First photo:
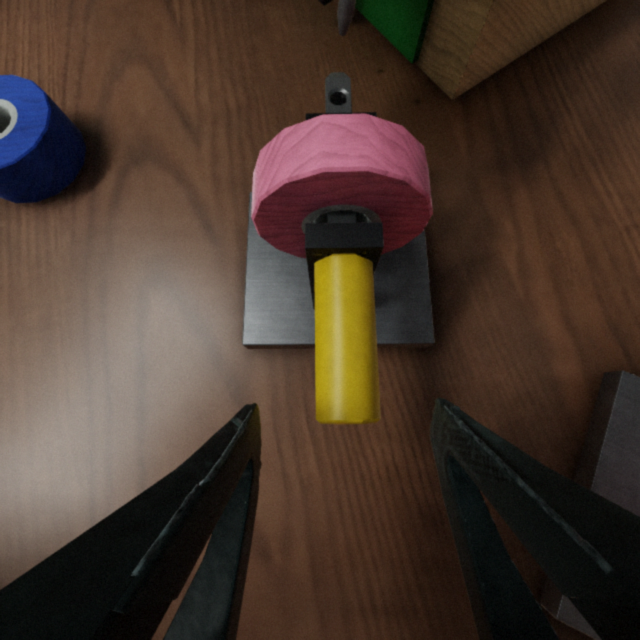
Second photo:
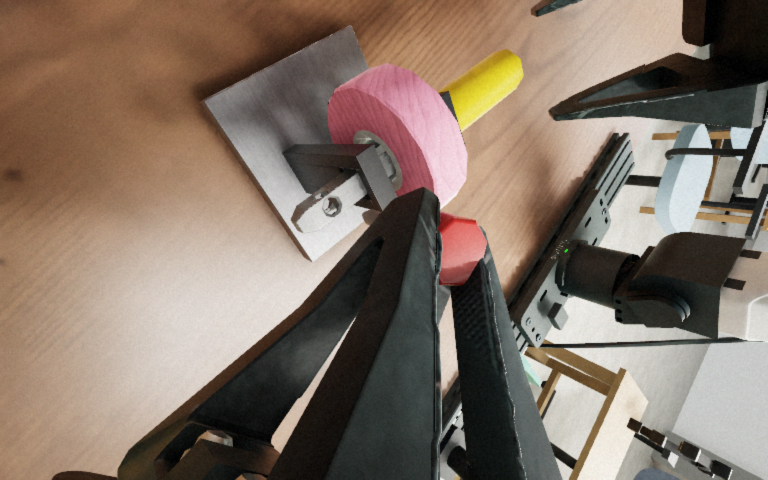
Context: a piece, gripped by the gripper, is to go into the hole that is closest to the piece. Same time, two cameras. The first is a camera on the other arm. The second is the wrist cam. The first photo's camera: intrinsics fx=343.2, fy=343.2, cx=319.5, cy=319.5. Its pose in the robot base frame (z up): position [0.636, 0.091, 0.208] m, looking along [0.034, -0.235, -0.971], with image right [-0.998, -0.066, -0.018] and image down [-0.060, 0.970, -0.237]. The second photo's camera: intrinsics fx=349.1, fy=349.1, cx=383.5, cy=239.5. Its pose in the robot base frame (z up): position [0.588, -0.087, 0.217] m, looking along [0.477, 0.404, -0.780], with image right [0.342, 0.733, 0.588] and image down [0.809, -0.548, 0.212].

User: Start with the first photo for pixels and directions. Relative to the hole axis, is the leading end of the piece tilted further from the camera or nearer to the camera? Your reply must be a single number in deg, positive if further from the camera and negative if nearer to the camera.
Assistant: -10
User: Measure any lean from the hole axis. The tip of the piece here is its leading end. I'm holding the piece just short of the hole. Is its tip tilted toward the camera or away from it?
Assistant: Toward the camera.
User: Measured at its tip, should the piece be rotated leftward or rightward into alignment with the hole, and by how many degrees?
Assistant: Rightward, 7°
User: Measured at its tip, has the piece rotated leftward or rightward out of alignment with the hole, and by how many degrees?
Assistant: Leftward, 7°
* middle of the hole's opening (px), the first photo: (338, 96)
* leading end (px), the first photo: (342, 34)
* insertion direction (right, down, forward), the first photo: [0.02, 0.24, 0.97]
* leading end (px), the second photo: (364, 214)
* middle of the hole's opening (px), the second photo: (332, 206)
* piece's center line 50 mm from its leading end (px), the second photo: (441, 246)
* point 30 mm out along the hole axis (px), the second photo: (372, 218)
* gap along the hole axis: 25.4 mm
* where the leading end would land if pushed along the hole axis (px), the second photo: (331, 205)
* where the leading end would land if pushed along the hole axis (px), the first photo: (339, 96)
